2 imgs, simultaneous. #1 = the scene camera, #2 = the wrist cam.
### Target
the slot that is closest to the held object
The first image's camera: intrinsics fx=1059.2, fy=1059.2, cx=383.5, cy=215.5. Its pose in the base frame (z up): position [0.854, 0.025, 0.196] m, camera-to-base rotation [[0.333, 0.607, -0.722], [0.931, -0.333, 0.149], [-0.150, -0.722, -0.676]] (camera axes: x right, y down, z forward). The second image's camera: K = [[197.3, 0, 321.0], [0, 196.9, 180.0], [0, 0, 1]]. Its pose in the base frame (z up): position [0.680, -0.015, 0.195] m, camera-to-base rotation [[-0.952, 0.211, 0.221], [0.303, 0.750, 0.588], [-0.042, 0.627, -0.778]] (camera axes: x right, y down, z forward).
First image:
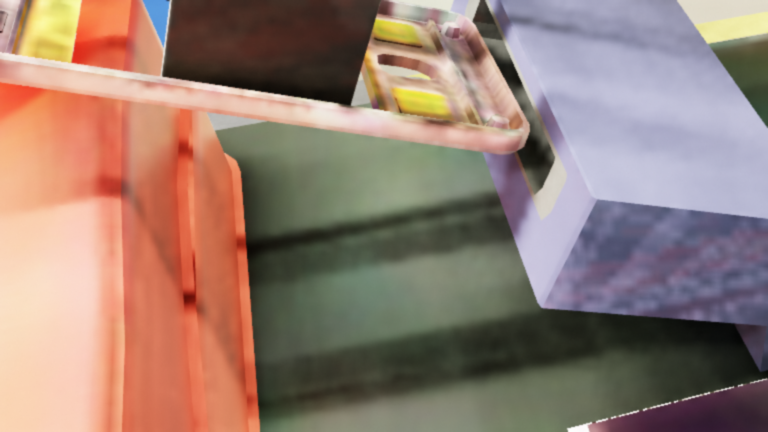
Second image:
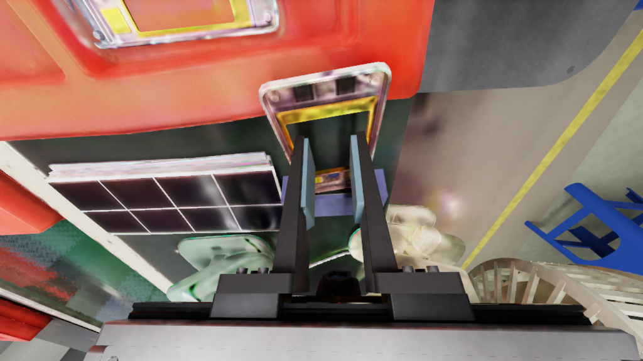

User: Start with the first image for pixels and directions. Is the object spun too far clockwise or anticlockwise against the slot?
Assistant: anticlockwise

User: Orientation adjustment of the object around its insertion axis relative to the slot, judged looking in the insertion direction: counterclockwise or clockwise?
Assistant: clockwise

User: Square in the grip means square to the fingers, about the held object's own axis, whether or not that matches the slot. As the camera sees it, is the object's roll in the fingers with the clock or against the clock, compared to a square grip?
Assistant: against the clock

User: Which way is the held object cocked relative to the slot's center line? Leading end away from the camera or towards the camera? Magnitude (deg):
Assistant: Towards, 1°

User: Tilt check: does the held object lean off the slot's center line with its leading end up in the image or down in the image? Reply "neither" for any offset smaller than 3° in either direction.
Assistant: neither

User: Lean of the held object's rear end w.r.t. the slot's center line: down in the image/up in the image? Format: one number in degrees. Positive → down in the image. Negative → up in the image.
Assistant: -1

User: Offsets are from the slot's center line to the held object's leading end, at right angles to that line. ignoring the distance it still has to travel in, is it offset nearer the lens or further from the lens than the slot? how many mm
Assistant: further from the lens, 1.9 mm

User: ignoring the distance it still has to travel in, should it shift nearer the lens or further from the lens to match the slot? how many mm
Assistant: nearer the lens, 1.9 mm
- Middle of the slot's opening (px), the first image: (507, 88)
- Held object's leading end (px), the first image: (496, 80)
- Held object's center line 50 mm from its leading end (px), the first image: (226, 36)
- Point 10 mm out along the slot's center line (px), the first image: (456, 80)
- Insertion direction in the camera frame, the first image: [0.95, 0.10, 0.29]
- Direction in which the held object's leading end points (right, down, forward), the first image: [0.95, 0.12, 0.28]
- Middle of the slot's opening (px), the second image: (332, 188)
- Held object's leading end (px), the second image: (335, 187)
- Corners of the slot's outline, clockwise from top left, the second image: (299, 185), (366, 181), (367, 191), (299, 195)
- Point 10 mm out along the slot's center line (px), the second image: (331, 183)
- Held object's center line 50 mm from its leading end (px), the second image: (331, 150)
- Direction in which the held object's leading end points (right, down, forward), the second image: [0.11, 0.45, 0.89]
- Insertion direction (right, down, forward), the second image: [0.13, 0.45, 0.88]
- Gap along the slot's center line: 1.4 mm
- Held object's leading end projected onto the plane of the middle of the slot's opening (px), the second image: (335, 188)
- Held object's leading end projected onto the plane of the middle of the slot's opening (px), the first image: (504, 82)
